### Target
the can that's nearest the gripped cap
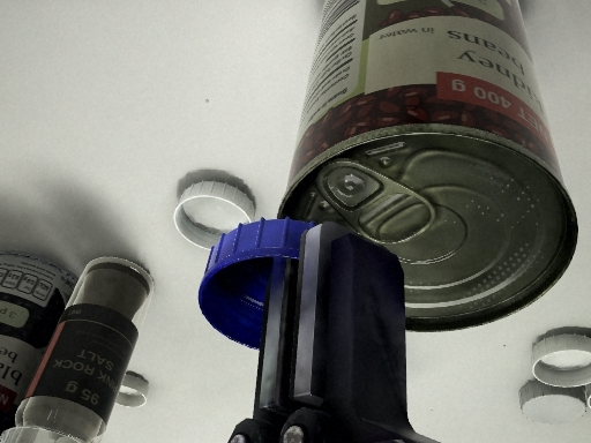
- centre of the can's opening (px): (419, 248)
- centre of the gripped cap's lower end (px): (287, 270)
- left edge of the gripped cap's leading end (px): (209, 265)
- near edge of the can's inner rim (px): (441, 134)
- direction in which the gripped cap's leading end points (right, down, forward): [0.09, -0.73, 0.68]
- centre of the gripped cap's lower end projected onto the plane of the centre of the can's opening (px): (294, 233)
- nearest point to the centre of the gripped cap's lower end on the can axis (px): (420, 286)
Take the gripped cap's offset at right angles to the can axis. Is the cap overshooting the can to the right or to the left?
left
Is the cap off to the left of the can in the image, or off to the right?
It's off to the left.
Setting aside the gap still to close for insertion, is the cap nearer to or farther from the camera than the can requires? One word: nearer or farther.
nearer
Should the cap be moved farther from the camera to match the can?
Yes
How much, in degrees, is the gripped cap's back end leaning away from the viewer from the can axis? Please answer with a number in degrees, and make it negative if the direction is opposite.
1
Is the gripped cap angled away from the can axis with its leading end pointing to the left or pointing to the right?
left
